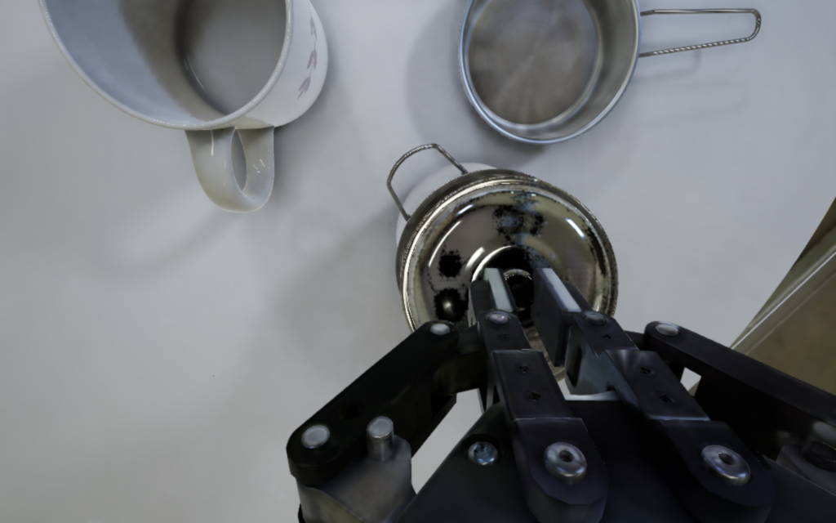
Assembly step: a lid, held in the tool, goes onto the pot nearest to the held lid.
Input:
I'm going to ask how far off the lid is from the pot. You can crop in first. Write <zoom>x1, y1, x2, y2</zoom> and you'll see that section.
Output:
<zoom>290, 110, 630, 450</zoom>
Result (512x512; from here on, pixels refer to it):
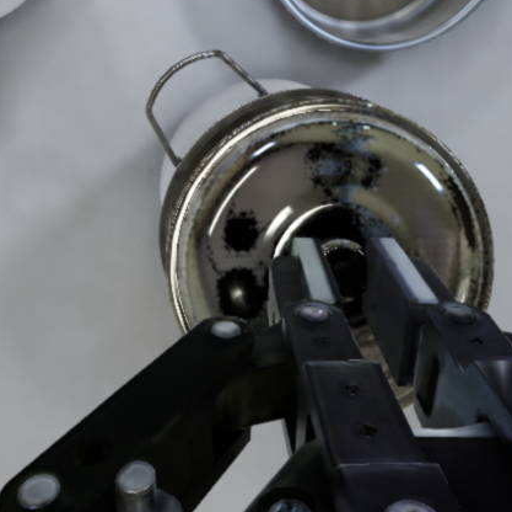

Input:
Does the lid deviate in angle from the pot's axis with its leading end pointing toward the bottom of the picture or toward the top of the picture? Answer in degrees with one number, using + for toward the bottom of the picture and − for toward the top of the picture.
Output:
16

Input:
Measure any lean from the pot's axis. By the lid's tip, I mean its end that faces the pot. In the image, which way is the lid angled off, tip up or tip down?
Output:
Tip down

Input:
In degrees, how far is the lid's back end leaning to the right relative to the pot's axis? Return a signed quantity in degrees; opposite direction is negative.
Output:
-6

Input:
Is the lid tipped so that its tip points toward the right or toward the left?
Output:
Its tip points toward the right.

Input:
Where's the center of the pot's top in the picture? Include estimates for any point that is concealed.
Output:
[301, 234]

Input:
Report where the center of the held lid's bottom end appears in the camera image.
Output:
[328, 264]

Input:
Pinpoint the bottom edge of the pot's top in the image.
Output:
[294, 361]

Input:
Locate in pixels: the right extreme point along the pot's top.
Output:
[440, 230]

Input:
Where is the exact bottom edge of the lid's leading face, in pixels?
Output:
[326, 425]

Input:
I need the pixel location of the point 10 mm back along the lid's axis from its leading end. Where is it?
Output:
[335, 268]

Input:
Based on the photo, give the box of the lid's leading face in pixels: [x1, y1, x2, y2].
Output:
[165, 99, 493, 425]

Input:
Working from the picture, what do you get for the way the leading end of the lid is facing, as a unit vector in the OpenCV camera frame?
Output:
[0.02, -0.05, 1.00]

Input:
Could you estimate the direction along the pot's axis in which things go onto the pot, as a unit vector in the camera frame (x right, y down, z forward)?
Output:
[-0.09, -0.32, 0.95]

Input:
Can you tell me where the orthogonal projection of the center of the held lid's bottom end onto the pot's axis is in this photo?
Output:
[325, 264]

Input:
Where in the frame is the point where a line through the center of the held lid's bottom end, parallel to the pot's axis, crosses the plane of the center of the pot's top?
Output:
[305, 234]
